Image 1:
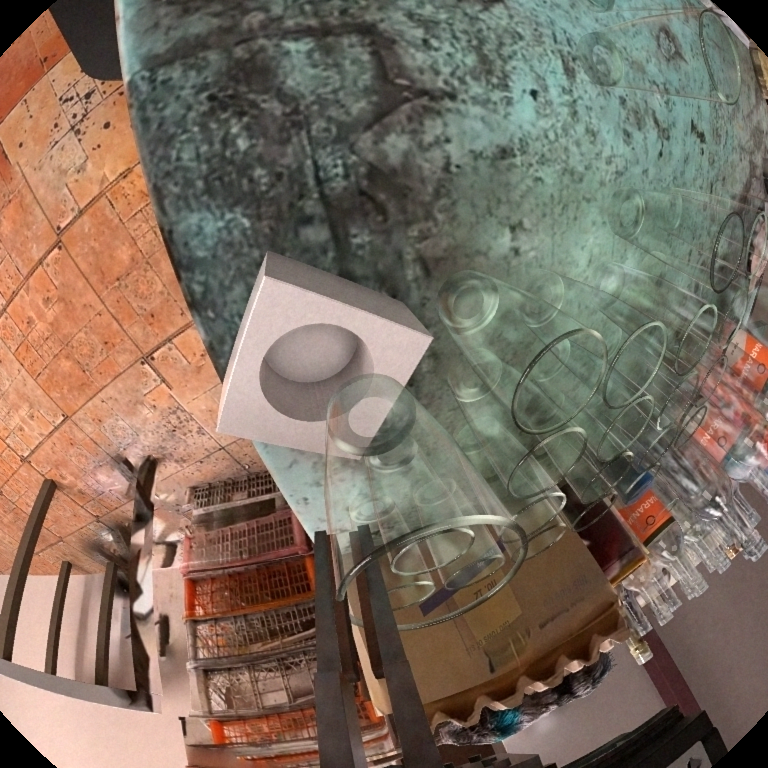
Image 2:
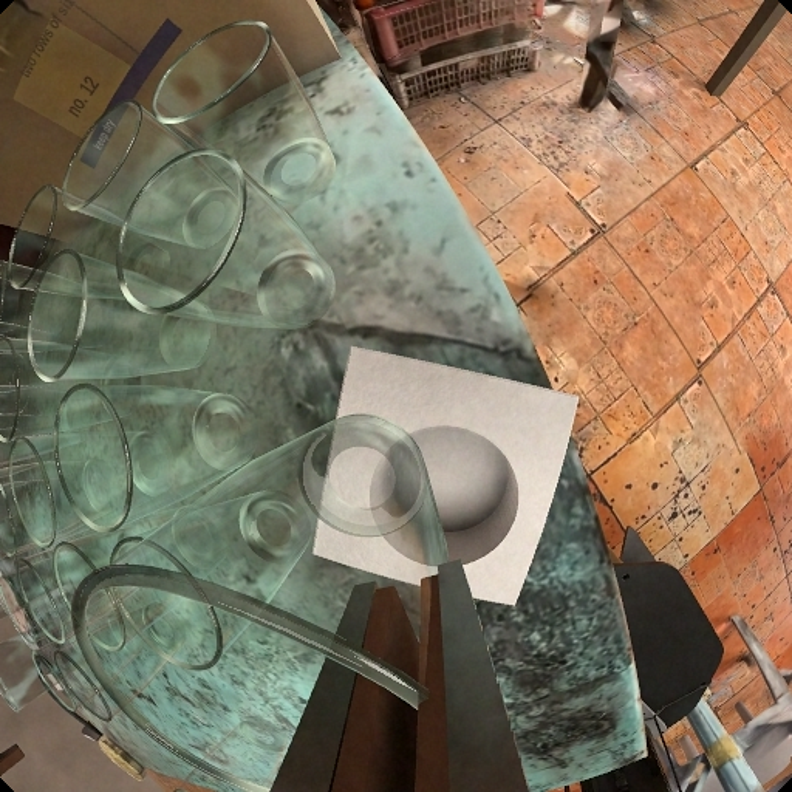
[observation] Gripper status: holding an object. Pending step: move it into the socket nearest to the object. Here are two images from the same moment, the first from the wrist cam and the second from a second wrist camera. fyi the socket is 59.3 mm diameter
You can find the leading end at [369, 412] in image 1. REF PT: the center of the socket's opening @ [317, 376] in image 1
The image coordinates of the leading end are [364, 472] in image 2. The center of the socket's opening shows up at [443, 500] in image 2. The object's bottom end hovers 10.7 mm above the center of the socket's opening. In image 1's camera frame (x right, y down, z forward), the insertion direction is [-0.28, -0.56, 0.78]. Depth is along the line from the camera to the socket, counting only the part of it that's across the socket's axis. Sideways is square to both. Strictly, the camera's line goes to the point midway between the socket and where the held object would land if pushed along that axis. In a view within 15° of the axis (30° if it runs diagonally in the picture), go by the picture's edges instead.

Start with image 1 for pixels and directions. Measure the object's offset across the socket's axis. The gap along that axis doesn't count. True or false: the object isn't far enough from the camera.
False

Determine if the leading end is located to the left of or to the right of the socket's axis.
right

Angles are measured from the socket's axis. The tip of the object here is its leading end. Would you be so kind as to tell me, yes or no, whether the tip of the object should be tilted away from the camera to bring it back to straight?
No

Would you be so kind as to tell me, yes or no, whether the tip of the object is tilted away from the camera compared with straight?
Yes
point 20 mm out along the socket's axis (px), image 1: [322, 400]
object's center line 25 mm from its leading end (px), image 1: [379, 438]
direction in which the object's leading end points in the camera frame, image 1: [-0.23, -0.43, 0.87]
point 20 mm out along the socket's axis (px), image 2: [439, 518]
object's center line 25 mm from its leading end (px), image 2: [350, 501]
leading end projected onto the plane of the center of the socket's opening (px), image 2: [371, 466]
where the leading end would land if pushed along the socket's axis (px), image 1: [364, 400]

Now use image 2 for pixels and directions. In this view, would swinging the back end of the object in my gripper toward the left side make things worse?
No

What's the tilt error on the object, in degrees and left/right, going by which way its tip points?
8.2° left
